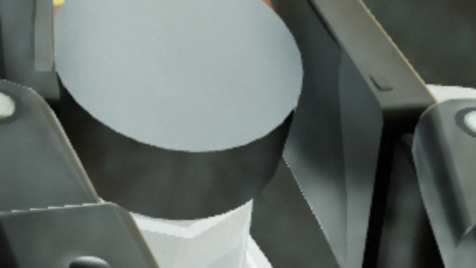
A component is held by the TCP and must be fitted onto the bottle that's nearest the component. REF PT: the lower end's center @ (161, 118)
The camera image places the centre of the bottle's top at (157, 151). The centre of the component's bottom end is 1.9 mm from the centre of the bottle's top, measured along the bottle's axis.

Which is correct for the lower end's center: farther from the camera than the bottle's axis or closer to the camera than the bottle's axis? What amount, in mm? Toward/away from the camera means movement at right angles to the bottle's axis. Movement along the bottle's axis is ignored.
3.5 mm farther
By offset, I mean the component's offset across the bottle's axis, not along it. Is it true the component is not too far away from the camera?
No
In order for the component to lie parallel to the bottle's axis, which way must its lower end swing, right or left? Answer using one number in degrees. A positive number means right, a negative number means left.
-1
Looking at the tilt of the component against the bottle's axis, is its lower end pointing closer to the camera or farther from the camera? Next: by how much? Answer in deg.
0°
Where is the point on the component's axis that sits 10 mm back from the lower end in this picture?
(173, 61)
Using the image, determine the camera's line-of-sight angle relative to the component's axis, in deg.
42
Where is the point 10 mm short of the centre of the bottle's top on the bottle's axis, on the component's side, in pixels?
(170, 96)
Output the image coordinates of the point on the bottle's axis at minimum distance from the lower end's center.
(159, 141)
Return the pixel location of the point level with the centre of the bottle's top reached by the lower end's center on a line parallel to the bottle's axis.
(159, 128)
